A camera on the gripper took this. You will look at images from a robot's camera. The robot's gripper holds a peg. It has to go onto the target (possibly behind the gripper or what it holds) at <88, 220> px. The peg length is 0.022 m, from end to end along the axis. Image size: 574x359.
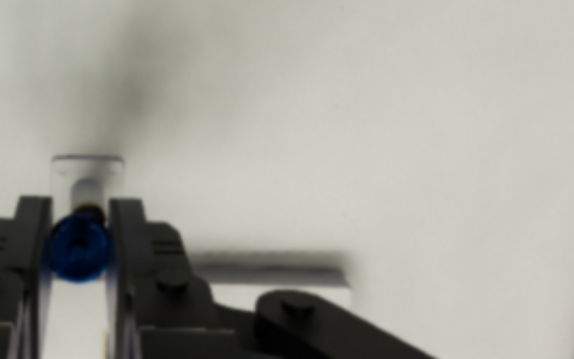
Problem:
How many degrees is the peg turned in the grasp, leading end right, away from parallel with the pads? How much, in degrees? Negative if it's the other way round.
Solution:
1

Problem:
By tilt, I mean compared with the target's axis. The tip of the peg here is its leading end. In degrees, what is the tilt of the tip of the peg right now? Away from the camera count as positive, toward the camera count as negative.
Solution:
+21°

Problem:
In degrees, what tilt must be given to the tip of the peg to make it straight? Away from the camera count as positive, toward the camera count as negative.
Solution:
-21°

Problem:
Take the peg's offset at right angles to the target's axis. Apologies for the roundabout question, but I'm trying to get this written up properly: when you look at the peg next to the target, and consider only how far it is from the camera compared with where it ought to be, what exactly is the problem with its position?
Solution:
It's too far from the camera

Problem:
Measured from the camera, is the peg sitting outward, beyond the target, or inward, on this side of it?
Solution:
Outward

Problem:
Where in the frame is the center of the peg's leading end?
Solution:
[80, 244]

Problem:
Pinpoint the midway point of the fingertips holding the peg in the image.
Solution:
[79, 254]

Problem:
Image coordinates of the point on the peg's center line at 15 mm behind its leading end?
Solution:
[79, 250]

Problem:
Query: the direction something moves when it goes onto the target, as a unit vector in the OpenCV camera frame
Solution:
[0.01, -0.36, 0.93]

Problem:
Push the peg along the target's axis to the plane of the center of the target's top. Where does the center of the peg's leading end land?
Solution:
[80, 237]

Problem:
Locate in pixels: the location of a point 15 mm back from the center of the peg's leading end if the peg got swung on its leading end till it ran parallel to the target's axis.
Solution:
[79, 276]

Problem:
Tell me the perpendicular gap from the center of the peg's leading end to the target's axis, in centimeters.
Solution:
0.5

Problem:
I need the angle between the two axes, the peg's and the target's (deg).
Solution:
21
